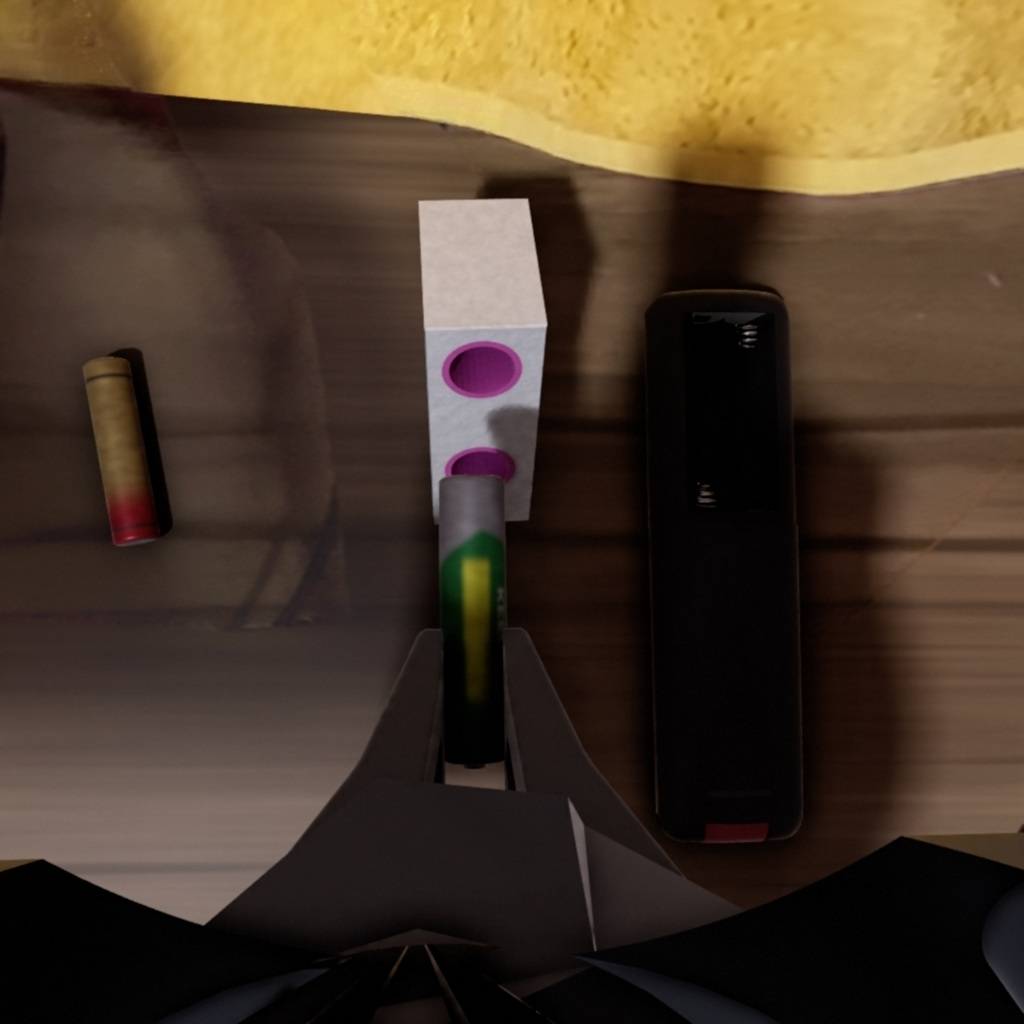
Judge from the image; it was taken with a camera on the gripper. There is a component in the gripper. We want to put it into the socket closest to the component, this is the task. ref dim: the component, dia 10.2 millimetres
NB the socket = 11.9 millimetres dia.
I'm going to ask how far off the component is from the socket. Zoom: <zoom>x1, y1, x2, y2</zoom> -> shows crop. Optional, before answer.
<zoom>190, 270, 690, 770</zoom>
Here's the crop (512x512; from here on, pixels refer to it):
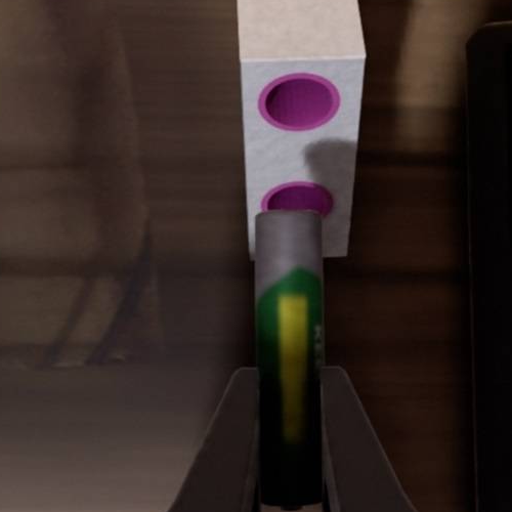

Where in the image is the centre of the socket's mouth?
(299, 103)

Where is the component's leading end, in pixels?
(288, 212)

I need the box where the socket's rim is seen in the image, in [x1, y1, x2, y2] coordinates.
[265, 78, 333, 126]

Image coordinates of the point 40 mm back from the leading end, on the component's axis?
(291, 479)

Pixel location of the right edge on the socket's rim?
(333, 100)

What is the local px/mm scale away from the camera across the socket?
4.1

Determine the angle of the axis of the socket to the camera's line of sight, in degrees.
45.7 deg

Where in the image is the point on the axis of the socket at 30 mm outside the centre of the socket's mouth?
(312, 241)

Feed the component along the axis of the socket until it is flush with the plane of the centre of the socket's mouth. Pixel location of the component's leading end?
(278, 82)

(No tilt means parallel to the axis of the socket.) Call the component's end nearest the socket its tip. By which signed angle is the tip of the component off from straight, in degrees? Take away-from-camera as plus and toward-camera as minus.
-30.6°

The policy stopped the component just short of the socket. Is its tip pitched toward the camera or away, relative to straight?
Its tip is pitched toward the camera.

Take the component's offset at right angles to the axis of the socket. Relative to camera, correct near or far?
Far

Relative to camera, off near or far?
Near
